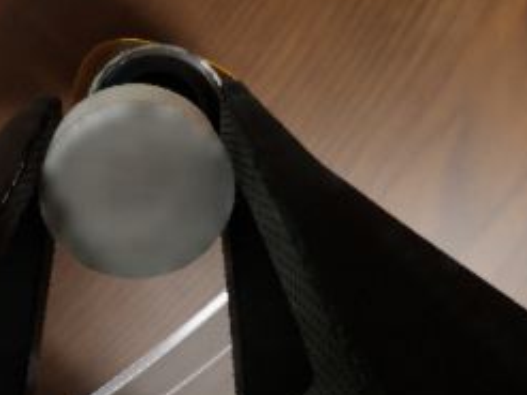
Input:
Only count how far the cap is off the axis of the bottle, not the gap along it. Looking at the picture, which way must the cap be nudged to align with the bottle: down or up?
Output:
Up
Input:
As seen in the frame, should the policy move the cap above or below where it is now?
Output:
Above
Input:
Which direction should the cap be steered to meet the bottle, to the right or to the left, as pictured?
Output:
It should be steered to the right.
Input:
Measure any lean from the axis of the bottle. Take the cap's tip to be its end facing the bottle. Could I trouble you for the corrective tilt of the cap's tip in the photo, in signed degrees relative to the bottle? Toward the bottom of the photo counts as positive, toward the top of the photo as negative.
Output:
+9°
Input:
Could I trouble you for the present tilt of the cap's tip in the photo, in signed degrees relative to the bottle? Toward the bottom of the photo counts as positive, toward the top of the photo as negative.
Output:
-9°
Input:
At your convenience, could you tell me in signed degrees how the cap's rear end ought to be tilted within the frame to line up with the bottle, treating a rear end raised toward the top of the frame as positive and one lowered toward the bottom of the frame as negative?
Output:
+9°
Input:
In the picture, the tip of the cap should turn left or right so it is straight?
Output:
right
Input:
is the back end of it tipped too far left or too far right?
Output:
right
